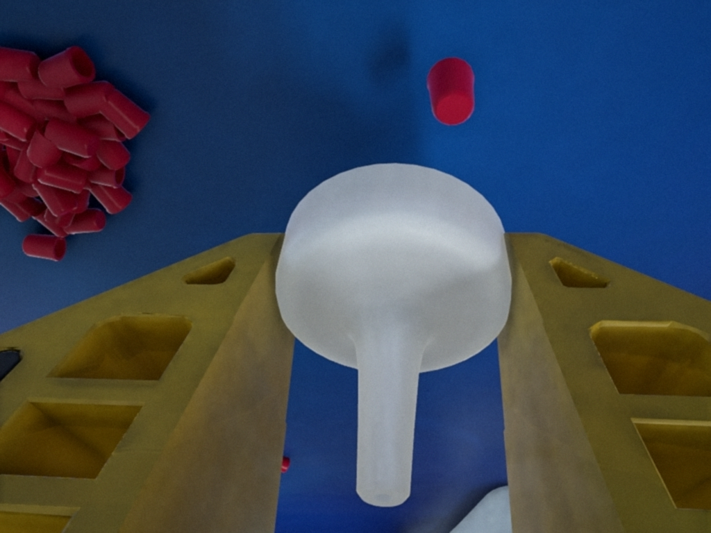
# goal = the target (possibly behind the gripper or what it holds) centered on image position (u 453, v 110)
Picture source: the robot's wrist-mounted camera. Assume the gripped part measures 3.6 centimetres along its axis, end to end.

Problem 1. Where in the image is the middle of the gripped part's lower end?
(393, 252)

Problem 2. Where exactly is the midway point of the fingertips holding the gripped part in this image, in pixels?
(393, 256)

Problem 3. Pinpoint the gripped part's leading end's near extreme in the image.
(384, 162)

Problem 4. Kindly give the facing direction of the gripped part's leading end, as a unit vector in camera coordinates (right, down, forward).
[0.08, -0.71, 0.70]

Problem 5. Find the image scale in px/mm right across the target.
5.9

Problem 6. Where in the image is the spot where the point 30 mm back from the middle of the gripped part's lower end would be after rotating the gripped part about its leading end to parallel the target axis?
(389, 447)

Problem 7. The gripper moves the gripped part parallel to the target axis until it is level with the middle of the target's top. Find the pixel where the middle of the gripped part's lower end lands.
(396, 143)

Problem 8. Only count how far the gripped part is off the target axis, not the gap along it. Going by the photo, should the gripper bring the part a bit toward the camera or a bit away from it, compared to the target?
A bit toward the camera, 5.9 mm.

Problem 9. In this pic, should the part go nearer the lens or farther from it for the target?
Nearer

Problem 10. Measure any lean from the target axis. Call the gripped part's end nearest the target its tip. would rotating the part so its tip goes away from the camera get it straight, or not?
no

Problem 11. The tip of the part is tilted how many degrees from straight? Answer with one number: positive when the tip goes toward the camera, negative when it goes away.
-2°
